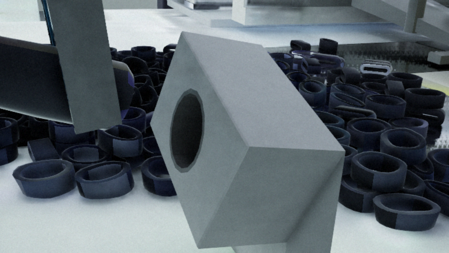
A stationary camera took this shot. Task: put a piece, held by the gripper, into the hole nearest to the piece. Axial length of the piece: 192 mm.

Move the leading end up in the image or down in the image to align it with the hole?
down
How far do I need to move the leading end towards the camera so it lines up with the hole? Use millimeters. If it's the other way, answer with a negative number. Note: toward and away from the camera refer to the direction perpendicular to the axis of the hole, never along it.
14
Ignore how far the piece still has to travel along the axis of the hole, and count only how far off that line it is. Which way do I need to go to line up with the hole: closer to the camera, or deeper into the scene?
Closer to the camera.
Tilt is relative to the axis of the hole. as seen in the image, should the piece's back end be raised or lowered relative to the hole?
it should be lowered.
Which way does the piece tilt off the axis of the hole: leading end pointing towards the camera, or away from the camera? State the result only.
away
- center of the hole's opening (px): (185, 130)
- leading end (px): (125, 98)
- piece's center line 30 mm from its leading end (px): (49, 80)
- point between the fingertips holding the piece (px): (90, 109)
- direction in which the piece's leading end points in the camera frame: [0.84, 0.18, 0.52]
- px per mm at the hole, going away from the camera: 1.0
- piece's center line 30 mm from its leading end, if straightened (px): (47, 90)
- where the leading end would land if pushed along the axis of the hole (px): (174, 102)
